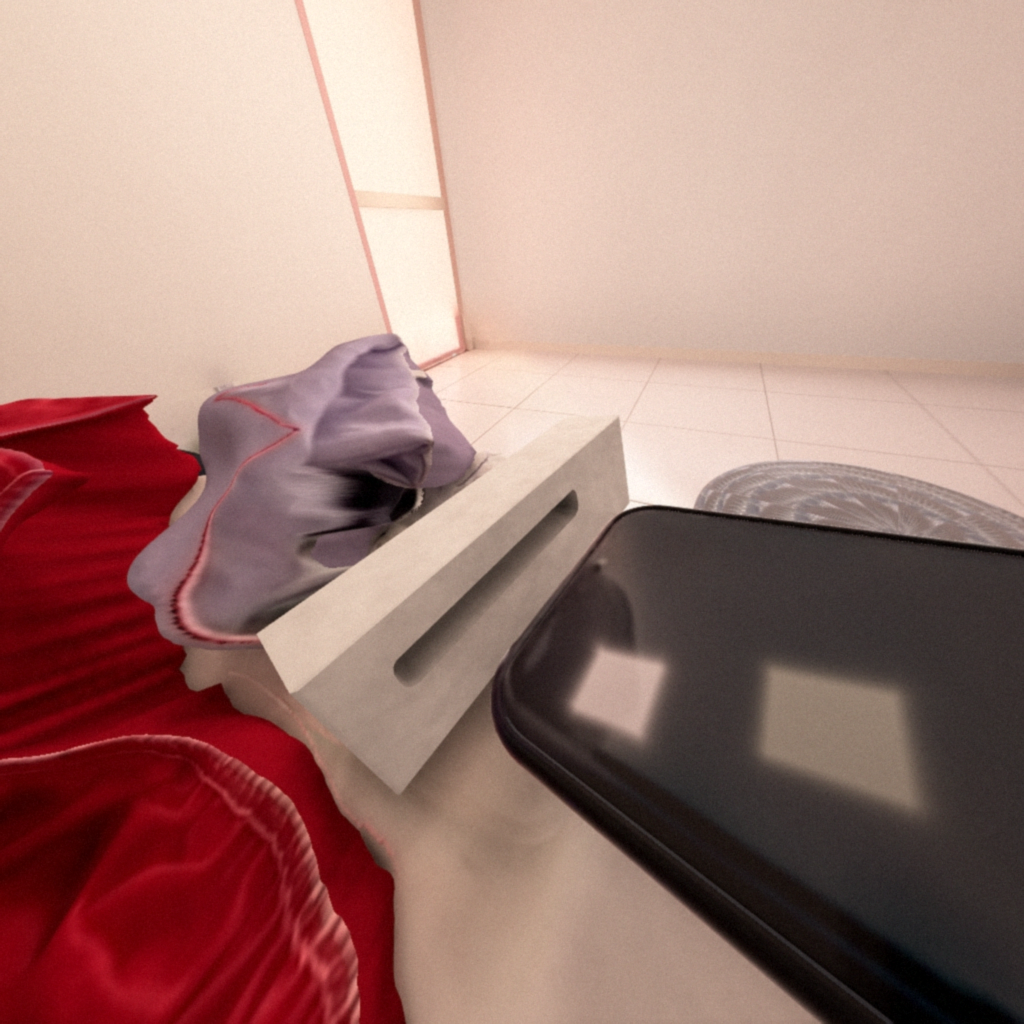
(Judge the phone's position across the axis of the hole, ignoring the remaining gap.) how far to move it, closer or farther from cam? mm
closer, 4.9 mm
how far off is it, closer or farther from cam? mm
farther, 4.9 mm
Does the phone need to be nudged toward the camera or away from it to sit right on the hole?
Toward it
